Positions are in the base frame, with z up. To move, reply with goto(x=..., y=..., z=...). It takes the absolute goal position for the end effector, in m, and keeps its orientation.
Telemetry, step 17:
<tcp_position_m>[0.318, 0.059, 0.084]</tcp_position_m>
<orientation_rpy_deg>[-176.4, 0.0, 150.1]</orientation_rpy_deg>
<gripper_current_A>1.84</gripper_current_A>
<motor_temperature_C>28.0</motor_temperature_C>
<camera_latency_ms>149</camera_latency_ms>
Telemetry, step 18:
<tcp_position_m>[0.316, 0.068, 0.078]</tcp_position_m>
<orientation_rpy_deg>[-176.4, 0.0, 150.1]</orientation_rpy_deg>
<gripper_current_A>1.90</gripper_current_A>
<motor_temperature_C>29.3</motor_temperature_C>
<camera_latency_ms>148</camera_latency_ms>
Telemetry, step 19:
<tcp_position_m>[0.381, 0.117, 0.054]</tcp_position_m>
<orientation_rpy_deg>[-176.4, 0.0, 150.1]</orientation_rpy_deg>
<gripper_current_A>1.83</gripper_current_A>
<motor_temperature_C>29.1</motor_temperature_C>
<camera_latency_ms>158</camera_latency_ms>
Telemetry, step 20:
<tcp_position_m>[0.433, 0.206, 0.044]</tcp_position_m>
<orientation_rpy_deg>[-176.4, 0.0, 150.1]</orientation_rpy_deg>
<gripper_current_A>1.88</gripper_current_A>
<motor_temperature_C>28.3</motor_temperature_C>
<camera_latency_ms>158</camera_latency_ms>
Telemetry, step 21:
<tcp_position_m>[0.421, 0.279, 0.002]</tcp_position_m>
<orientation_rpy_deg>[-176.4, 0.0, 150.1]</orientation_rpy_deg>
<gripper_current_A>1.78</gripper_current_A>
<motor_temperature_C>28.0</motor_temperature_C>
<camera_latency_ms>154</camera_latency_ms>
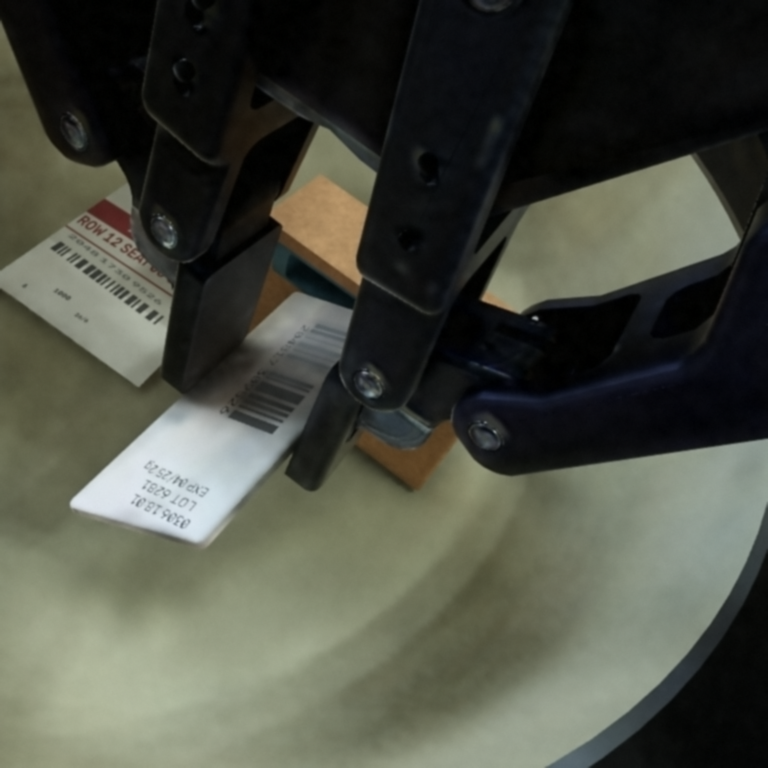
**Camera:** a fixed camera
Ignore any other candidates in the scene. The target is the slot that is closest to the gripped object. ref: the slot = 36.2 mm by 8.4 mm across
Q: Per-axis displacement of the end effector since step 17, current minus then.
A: [0.103, 0.220, -0.082]

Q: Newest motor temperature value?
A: 28.0 C

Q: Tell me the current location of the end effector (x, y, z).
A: [0.421, 0.279, 0.002]

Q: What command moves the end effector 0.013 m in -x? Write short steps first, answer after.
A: Now at [0.421, 0.279, 0.002]
Move by [-0.013, 0.000, 0.000]
x: 0.421 - 0.013 = 0.408
y: 0.279 + 0.000 = 0.279
z: 0.002 + 0.000 = 0.002
Final answer: goto(x=0.408, y=0.279, z=0.002)
